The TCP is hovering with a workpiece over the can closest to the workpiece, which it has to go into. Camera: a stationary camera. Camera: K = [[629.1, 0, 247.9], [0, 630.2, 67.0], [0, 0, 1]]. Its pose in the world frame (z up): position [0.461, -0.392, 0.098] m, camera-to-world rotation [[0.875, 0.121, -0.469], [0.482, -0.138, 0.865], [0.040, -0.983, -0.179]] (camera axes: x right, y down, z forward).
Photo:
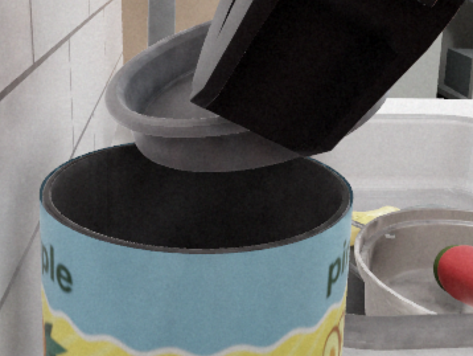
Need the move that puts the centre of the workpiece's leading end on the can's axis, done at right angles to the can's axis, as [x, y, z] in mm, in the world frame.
[-4.6, -17.8, 0.0]

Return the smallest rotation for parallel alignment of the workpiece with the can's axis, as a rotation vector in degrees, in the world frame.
[-18, 8, 0]
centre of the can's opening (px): (199, 182)

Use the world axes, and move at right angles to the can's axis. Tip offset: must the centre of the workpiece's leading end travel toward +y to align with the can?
no
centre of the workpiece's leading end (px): (261, 99)
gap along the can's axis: 15.3 mm
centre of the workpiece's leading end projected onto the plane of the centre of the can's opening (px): (258, 163)

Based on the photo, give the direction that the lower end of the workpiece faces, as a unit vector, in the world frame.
[0.14, 0.30, -0.94]

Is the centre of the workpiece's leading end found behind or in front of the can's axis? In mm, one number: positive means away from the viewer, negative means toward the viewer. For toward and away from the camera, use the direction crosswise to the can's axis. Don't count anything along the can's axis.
13.2

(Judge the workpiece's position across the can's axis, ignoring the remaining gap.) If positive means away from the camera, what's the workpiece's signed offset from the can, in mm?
+13.2 mm

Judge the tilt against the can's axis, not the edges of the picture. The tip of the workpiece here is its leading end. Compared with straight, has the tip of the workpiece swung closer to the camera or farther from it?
farther

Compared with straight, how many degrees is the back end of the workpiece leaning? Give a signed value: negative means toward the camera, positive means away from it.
-12°

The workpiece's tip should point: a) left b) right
a
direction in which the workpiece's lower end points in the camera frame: [0.23, 0.90, 0.37]
